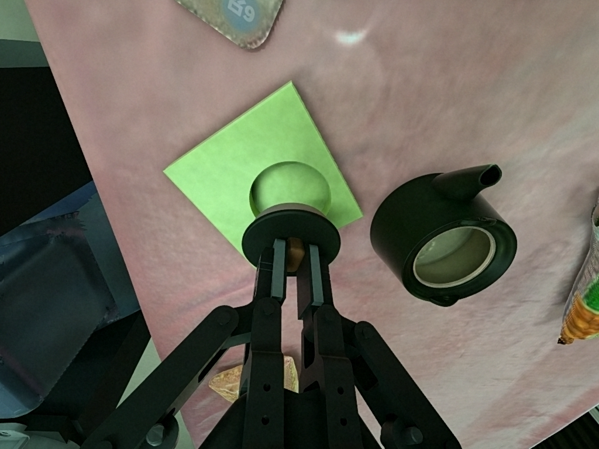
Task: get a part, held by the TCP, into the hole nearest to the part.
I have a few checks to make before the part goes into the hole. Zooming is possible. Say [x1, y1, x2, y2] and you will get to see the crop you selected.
[210, 110, 400, 300]
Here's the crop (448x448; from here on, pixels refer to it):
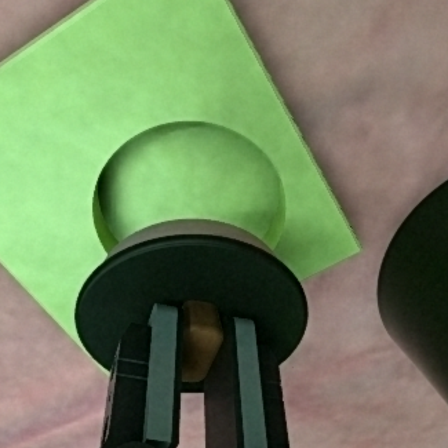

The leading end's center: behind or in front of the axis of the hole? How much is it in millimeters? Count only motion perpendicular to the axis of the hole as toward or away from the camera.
5 mm behind

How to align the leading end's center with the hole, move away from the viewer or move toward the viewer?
toward

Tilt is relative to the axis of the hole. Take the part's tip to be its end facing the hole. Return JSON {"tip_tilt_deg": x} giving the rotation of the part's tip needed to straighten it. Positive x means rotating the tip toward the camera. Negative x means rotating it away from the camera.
{"tip_tilt_deg": -12}

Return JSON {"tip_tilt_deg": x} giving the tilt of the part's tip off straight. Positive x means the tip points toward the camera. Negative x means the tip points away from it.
{"tip_tilt_deg": 12}
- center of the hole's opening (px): (189, 214)
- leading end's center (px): (191, 289)
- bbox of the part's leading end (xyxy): [97, 216, 284, 347]
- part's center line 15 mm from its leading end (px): (192, 331)
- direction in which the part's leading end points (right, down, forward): [-0.03, -0.70, 0.72]
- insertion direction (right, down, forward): [-0.04, -0.54, 0.84]
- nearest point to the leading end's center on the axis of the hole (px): (191, 274)
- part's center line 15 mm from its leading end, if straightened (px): (192, 322)
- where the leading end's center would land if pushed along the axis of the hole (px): (190, 228)
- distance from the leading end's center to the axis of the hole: 5 mm
